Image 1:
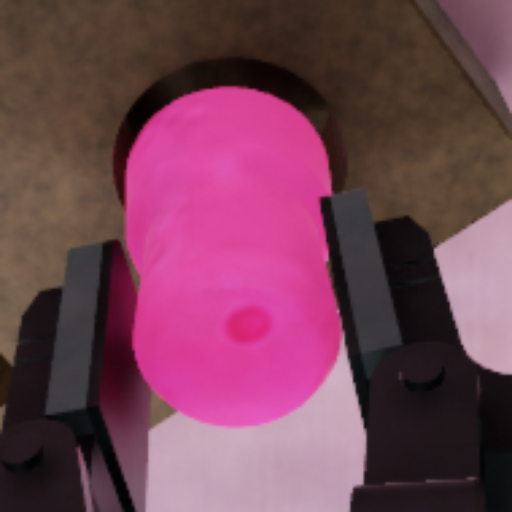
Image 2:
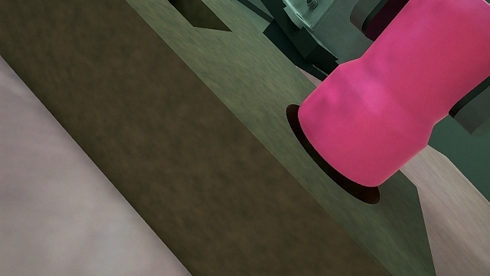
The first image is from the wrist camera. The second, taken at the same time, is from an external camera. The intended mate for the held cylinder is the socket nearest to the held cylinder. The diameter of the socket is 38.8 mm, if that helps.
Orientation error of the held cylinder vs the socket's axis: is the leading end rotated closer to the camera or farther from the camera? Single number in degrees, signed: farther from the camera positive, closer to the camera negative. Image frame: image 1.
-5
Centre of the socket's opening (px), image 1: [230, 166]
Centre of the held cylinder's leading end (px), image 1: [227, 170]
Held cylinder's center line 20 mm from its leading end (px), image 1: [231, 239]
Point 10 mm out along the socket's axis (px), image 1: [231, 194]
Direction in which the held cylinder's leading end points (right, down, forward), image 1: [-0.06, -0.45, 0.89]
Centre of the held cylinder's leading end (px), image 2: [336, 145]
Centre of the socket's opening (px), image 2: [333, 150]
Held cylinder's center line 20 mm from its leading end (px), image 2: [388, 98]
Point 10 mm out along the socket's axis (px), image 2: [358, 128]
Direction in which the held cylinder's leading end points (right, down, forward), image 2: [-0.57, 0.66, 0.49]
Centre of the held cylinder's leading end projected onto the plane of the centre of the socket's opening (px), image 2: [332, 149]
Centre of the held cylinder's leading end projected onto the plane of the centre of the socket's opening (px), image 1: [227, 165]
